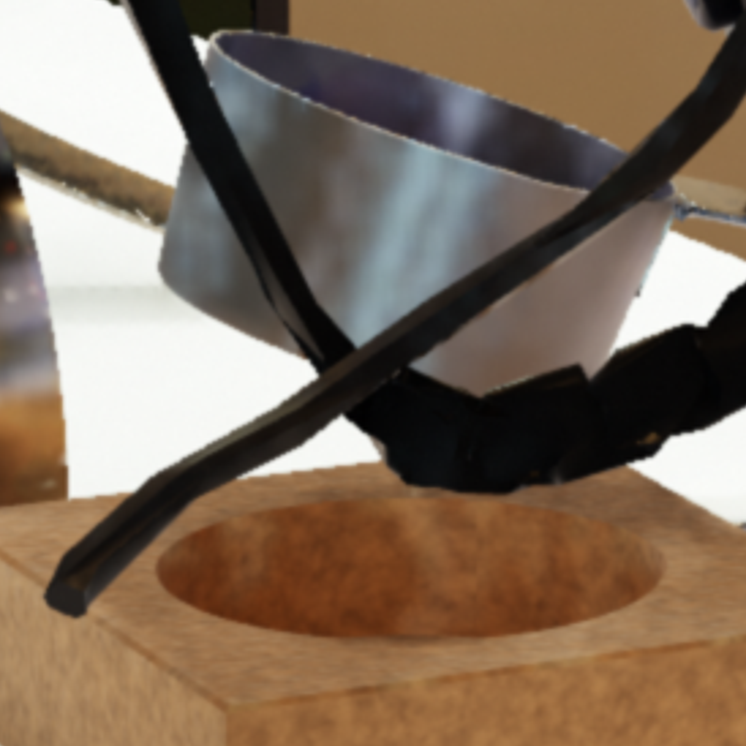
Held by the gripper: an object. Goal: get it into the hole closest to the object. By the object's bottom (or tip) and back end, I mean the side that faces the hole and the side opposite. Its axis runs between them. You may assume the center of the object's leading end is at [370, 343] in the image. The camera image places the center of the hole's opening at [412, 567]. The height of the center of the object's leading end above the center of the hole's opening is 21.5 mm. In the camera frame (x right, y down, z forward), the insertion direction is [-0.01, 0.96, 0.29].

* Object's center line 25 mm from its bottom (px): [438, 135]
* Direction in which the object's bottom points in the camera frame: [-0.32, 0.93, 0.19]
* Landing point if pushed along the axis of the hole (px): [370, 526]
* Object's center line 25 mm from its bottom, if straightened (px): [368, 127]
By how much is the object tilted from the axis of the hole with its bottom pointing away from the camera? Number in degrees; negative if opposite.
-5
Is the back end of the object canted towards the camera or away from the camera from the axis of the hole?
Away
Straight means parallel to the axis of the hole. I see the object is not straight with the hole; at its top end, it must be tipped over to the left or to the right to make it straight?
It must be tipped to the left.
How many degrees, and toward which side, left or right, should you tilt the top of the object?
18 degrees, left
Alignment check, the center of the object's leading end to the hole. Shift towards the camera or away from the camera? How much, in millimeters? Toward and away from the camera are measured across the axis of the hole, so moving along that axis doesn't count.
Towards, 17 mm
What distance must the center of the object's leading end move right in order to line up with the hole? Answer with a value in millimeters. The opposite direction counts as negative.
5
